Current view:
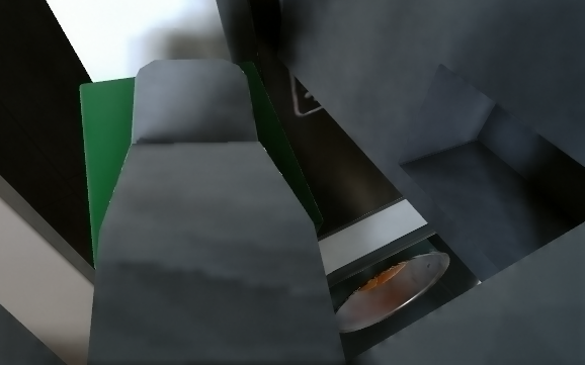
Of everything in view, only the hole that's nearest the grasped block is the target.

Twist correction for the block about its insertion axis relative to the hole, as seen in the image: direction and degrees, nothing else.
counterclockwise 9.2°

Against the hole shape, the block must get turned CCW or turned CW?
CCW

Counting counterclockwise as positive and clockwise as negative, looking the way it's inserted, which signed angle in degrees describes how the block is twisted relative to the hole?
-9.2°

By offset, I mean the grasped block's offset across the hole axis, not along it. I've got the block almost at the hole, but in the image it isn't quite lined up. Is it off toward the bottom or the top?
top

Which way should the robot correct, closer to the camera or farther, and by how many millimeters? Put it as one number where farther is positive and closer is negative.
-22.3 mm

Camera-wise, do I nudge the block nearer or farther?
nearer

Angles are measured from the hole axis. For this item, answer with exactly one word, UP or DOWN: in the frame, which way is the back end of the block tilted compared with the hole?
UP

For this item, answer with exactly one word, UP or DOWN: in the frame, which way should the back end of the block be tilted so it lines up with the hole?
DOWN

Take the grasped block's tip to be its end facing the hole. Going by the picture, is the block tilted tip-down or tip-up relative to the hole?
tip-down

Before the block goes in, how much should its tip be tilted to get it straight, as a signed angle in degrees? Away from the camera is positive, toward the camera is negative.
+2.5°

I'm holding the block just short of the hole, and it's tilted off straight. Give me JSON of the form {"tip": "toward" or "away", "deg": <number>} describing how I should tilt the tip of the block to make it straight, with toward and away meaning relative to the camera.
{"tip": "away", "deg": 2.5}

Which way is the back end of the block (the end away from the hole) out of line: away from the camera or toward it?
Away from the camera
